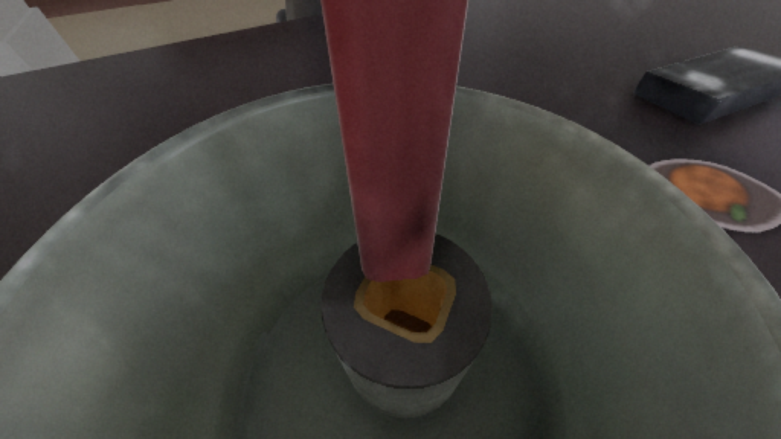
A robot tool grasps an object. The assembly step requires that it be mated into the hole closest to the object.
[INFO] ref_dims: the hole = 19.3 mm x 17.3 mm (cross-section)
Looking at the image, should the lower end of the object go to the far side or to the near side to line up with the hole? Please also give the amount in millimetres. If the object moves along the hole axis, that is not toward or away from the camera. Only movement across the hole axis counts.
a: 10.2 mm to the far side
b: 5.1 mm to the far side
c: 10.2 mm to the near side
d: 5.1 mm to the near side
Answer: d
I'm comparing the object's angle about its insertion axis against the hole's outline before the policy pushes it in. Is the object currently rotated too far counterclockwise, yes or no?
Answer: Yes.
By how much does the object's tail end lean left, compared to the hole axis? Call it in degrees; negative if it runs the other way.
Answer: 0
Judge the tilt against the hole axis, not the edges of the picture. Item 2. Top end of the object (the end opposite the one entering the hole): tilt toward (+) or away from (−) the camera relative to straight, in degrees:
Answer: -3°
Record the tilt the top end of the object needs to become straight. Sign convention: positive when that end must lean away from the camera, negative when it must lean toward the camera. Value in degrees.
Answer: -3°
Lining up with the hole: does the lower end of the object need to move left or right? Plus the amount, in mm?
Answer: 2.7 mm right
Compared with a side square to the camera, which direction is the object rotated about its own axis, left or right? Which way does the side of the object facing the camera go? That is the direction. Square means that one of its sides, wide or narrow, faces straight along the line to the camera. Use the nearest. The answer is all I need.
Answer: Right
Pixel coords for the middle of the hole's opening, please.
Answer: [405, 292]
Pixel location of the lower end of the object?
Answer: [394, 254]
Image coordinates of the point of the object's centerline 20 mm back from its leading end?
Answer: [394, 192]
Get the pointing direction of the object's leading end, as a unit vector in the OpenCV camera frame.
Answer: [0.02, 0.69, 0.72]
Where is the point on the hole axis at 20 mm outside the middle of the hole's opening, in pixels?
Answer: [406, 248]
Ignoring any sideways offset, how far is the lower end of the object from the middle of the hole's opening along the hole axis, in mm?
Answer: 9.9 mm
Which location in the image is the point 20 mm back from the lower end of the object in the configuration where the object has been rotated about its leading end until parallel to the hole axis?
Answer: [393, 196]
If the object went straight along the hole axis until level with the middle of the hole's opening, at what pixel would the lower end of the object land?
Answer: [395, 275]
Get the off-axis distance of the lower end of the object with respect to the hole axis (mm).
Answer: 5.8
